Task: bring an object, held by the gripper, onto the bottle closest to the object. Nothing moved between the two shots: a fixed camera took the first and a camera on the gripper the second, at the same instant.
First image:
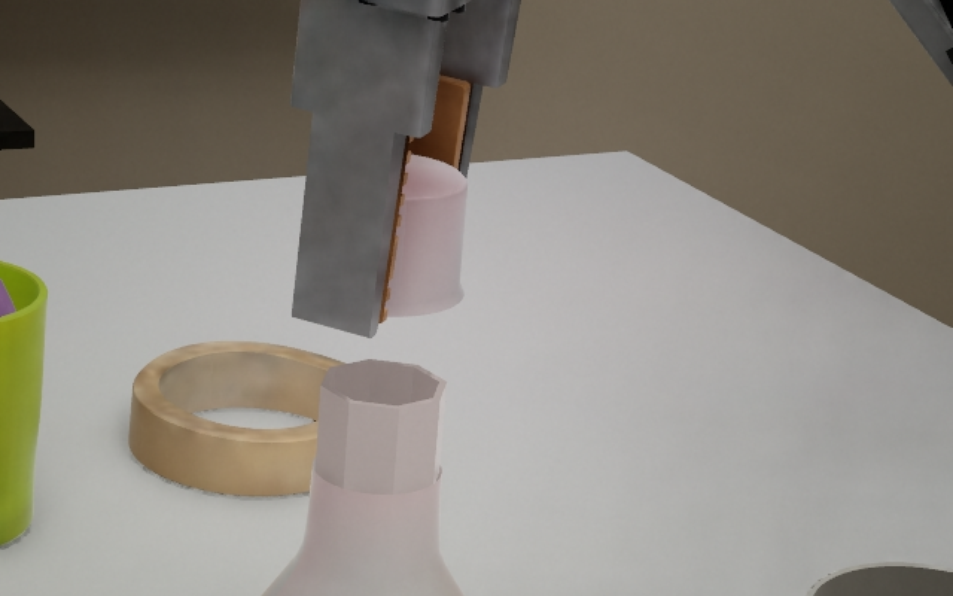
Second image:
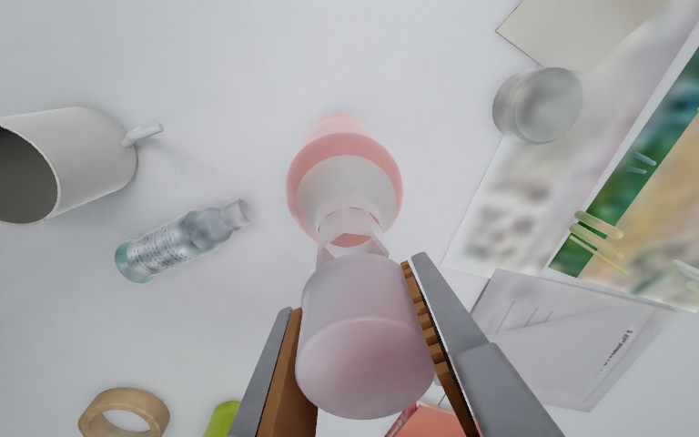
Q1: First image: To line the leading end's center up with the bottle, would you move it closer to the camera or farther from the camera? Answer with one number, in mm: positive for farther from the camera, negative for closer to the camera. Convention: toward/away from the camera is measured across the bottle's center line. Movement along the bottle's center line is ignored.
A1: -0.5
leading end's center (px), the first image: (379,287)
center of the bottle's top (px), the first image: (383,383)
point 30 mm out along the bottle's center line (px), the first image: (394,233)
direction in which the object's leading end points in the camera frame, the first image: [-0.08, 0.94, 0.33]
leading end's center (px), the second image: (359,304)
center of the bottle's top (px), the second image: (352,262)
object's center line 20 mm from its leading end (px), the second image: (366,365)
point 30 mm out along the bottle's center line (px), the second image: (359,328)
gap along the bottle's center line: 19.0 mm
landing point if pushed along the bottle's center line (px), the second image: (355,266)
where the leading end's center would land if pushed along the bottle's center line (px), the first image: (373,381)
